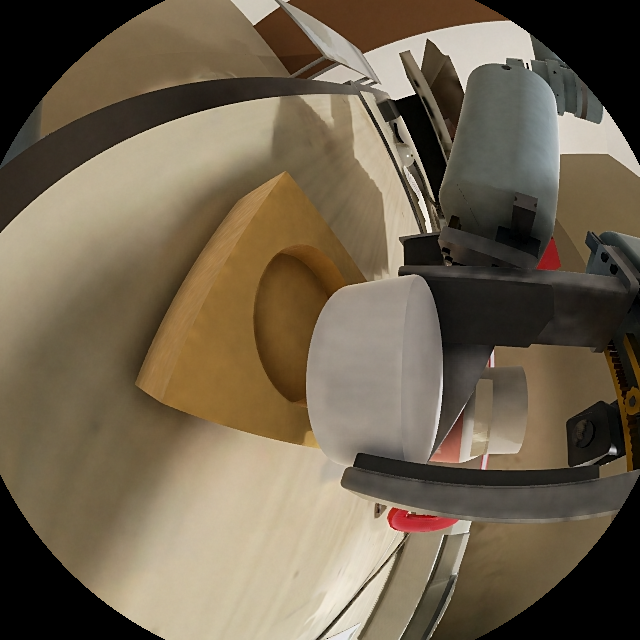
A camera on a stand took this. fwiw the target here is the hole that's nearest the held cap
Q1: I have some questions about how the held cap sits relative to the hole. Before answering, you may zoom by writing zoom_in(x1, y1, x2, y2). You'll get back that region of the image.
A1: zoom_in(170, 120, 550, 500)
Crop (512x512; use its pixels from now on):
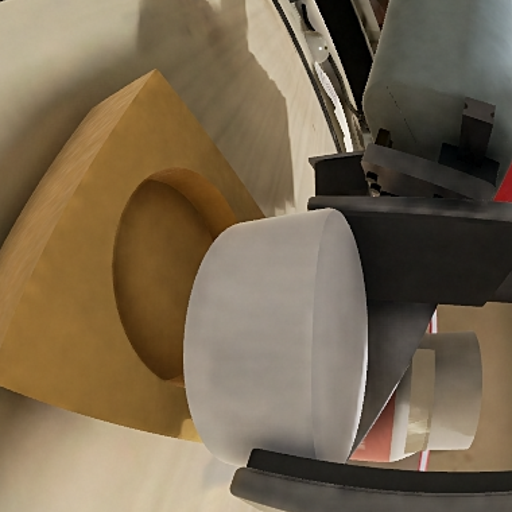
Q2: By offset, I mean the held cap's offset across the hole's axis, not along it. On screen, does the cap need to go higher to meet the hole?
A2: Yes
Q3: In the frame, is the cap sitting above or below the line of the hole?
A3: Below
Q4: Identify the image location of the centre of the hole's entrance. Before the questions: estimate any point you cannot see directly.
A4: [199, 275]
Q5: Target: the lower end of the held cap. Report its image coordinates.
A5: [260, 344]
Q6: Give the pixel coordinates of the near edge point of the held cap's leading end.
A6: [183, 363]
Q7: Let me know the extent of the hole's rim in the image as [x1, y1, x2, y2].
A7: [113, 167, 250, 387]
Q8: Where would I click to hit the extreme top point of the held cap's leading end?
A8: [256, 225]
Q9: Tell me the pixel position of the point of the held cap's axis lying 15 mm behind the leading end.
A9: [328, 345]
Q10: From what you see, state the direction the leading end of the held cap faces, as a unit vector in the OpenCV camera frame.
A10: [-0.81, 0.09, 0.58]
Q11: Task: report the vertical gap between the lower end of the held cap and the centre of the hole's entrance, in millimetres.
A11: 16.6 mm
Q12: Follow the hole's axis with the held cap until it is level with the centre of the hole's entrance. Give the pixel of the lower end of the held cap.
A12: [198, 342]
